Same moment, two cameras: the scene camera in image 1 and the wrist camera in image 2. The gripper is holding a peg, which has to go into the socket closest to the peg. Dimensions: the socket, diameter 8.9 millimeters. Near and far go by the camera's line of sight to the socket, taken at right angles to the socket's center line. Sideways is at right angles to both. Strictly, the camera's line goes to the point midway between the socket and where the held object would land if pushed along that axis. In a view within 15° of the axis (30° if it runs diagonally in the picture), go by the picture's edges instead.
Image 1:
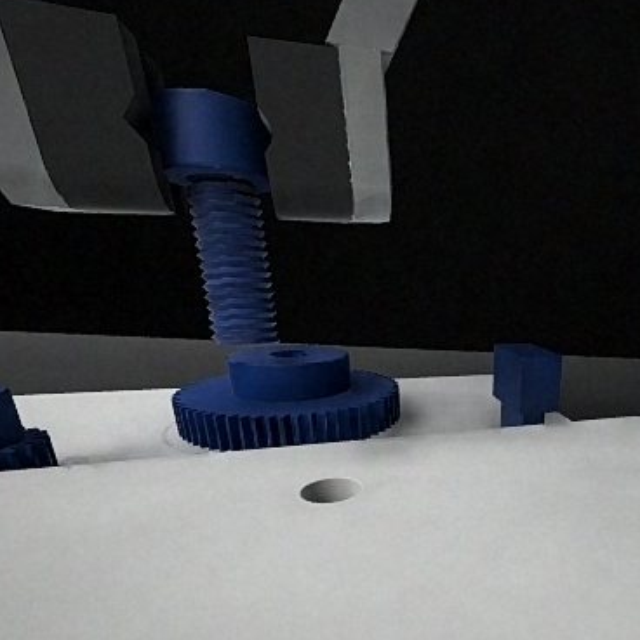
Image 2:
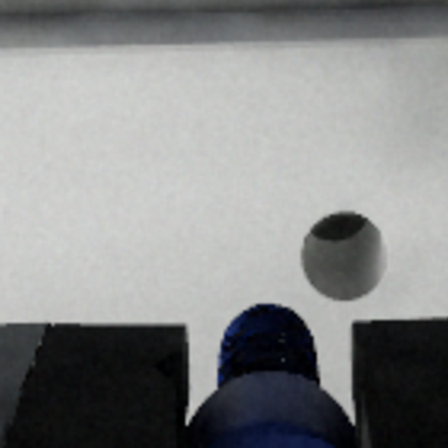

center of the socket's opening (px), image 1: (331, 489)
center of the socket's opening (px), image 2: (345, 256)
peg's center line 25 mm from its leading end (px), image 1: (215, 141)
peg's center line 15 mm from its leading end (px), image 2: (269, 434)
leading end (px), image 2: (267, 352)
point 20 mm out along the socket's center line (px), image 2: (367, 358)
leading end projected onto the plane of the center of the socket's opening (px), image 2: (261, 237)
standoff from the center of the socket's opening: 0.0228 m
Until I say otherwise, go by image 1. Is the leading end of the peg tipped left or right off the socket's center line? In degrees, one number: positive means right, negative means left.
0
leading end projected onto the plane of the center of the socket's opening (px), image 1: (270, 490)
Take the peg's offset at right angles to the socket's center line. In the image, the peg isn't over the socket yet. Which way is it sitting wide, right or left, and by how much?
Left, 8.7 mm
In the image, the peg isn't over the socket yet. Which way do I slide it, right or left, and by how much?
Right, 8.7 mm
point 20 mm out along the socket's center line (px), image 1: (318, 364)
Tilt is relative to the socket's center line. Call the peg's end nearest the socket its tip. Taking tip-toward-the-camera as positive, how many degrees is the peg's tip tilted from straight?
7 degrees
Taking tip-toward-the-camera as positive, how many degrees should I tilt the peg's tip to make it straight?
-7 degrees
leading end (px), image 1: (247, 343)
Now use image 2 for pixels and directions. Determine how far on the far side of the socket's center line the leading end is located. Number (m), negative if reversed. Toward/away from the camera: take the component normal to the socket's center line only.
-0.0032
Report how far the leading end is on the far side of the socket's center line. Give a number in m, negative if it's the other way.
-0.0032
